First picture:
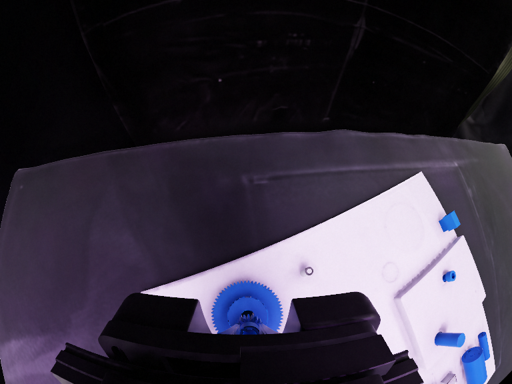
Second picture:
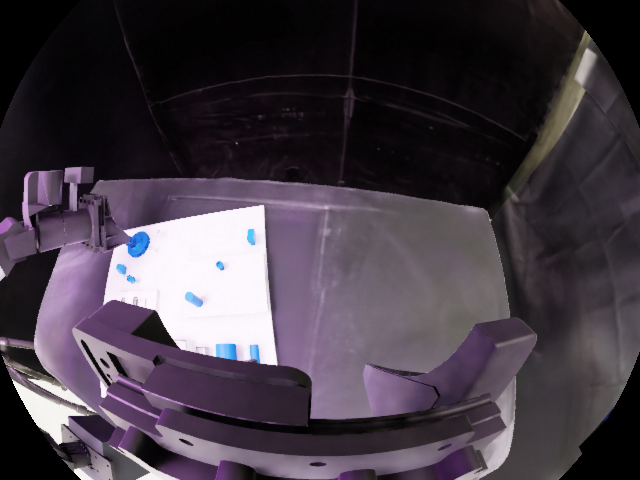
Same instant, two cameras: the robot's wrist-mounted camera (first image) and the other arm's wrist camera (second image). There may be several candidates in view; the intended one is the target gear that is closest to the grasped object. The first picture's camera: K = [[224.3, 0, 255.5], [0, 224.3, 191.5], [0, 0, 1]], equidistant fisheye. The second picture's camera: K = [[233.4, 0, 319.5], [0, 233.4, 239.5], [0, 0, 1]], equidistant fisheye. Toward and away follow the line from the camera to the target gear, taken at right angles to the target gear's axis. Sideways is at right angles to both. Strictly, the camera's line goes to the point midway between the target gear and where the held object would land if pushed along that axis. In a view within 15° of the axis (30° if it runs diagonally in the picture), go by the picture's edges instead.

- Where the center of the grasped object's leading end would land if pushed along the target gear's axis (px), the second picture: [133, 243]
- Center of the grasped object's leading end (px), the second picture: [131, 242]

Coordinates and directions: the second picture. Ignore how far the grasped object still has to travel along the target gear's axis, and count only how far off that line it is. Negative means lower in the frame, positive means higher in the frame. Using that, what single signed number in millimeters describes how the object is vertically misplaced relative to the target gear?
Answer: -8 mm
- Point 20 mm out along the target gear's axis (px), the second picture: [129, 235]
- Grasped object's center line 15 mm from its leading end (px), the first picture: [249, 333]
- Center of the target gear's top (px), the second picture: [134, 240]
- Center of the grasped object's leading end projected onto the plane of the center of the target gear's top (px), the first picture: [248, 325]
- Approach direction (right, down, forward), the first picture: [-0.06, 0.44, 0.90]

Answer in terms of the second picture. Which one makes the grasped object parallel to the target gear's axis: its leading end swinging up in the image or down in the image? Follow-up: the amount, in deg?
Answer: Unclear from this view: somewhere between 16° up and 16° down. I'd look again from closer, or from another side.
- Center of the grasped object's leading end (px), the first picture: [249, 326]
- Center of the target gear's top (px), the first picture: [247, 316]

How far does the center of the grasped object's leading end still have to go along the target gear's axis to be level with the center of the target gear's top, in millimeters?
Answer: Unclear at this size: about 0 to 49 mm. A closer look would settle it.

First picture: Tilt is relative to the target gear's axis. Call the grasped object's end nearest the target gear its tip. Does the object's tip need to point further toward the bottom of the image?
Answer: Yes

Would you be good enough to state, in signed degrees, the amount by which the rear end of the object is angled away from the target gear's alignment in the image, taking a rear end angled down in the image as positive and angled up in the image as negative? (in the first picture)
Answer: +10°
